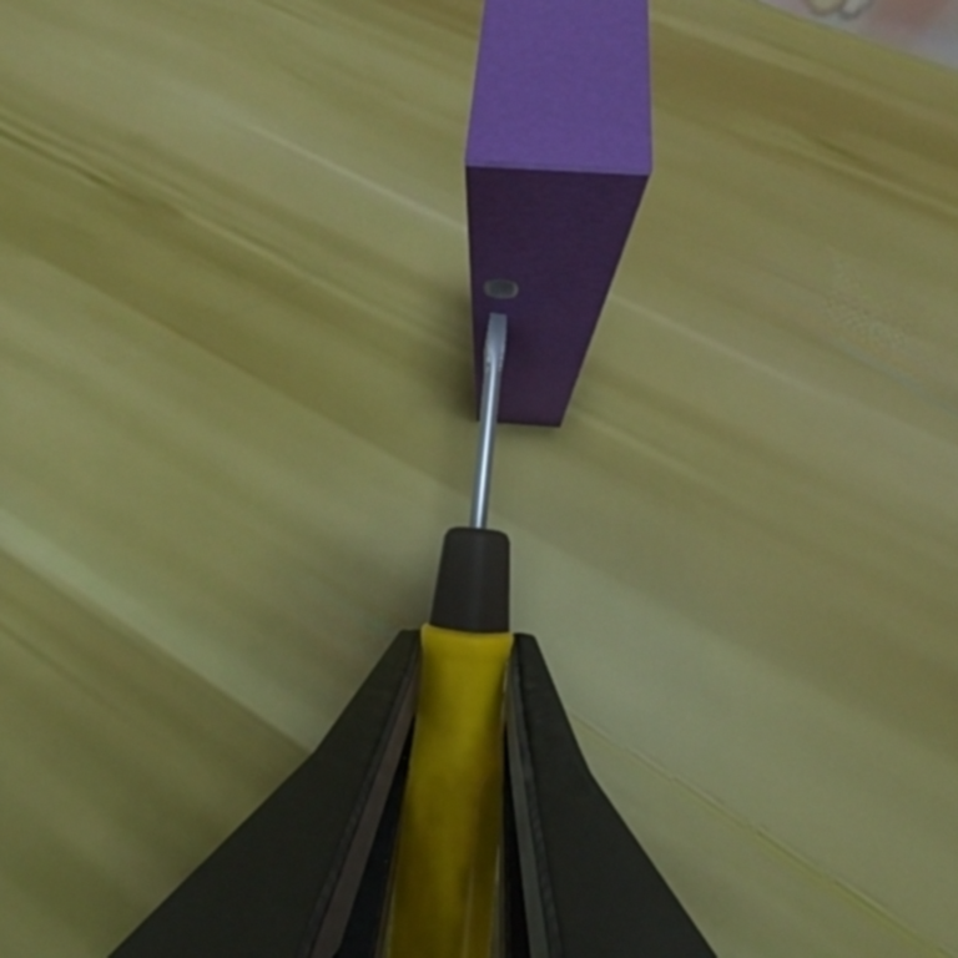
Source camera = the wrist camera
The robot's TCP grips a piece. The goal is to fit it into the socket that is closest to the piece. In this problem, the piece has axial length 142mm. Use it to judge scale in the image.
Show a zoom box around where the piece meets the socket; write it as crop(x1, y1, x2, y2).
crop(390, 240, 580, 430)
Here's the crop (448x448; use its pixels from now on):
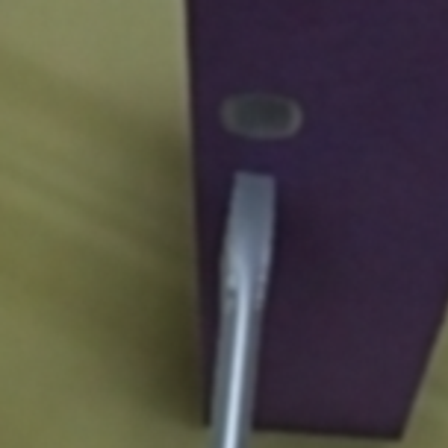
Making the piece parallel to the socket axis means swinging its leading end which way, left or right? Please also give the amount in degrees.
0.5° left
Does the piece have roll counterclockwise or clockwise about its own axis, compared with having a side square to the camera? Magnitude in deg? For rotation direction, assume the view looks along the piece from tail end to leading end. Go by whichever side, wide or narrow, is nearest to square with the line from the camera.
7.3° clockwise
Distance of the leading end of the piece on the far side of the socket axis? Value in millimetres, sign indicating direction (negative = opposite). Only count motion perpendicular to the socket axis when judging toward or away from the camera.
7.2
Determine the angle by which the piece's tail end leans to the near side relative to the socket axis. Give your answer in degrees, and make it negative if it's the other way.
-8.2
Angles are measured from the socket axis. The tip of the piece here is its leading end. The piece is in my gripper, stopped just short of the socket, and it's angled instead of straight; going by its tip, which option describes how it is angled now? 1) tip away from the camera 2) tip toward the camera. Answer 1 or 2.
2
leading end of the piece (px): [255, 176]
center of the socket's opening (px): [260, 116]
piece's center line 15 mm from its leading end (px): [239, 334]
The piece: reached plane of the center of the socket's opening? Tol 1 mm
yes
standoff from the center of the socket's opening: 0.7 mm
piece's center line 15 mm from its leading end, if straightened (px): [241, 323]
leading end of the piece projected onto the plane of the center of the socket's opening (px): [255, 170]
